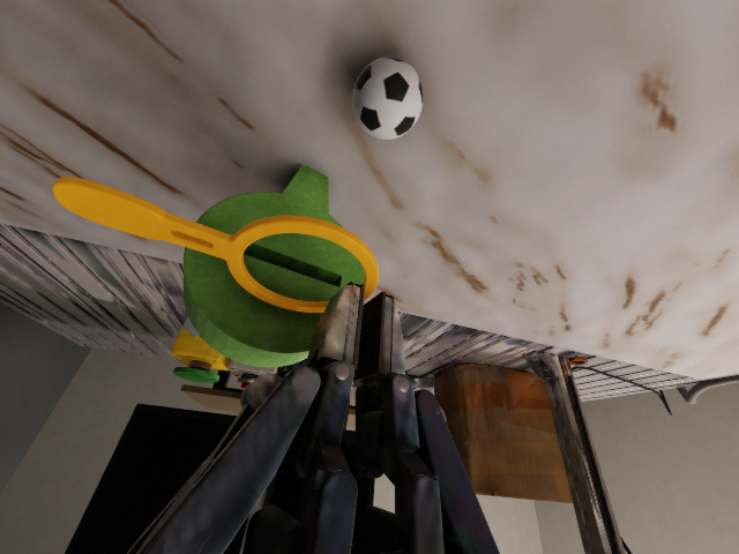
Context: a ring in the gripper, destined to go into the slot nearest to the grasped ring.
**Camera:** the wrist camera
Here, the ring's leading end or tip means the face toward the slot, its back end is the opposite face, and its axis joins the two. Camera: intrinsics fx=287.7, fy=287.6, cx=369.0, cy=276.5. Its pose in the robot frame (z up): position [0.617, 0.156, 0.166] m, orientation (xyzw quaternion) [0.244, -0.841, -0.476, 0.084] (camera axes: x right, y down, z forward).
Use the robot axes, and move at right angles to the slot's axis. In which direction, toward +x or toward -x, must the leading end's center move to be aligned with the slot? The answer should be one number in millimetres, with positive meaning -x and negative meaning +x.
-2.9

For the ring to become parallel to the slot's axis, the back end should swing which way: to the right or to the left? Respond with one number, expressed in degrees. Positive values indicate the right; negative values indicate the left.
-1

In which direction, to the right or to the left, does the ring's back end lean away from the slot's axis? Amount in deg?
Right, 1°

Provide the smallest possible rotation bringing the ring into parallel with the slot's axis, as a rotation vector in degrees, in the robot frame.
[-5, 0, 0]

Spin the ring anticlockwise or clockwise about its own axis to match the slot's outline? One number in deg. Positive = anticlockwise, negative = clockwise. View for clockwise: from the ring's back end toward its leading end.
-1

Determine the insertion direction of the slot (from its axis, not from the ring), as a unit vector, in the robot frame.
[0.00, 1.00, 0.00]

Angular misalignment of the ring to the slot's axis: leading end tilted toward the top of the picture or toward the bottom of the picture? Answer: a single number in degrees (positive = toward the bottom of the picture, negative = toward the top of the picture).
5

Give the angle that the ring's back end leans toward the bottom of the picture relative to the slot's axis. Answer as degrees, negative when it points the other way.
-5

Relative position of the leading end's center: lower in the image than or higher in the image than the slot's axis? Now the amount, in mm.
Lower, 26.2 mm

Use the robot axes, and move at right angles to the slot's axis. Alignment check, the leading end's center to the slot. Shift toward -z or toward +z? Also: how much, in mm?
-z, 26.1 mm

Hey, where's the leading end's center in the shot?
x=283, y=305

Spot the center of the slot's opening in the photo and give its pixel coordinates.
x=289, y=263

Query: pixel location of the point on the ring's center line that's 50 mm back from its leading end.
x=323, y=247

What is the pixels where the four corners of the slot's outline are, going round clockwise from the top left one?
x=231, y=235, x=342, y=275, x=340, y=287, x=226, y=248

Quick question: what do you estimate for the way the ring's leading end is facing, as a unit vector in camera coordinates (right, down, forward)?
[-0.50, 0.50, 0.71]

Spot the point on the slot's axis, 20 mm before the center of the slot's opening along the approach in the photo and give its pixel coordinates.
x=300, y=244

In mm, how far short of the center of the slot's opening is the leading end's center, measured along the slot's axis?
3.0 mm

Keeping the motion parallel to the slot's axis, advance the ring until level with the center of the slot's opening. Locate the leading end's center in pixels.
x=282, y=307

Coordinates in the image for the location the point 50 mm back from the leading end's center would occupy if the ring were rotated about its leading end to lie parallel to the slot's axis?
x=320, y=256
